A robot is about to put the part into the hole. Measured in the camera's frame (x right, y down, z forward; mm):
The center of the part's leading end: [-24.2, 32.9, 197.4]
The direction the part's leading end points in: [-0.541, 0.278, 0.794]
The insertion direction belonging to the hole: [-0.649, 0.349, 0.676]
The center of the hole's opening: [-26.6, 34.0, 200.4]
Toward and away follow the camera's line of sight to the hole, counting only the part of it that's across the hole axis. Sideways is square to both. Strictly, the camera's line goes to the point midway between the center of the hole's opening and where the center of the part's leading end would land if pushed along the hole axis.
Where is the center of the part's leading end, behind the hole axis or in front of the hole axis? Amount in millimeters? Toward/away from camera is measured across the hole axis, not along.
0 mm
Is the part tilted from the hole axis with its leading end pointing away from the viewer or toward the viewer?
Away
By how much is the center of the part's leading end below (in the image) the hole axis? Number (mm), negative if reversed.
0
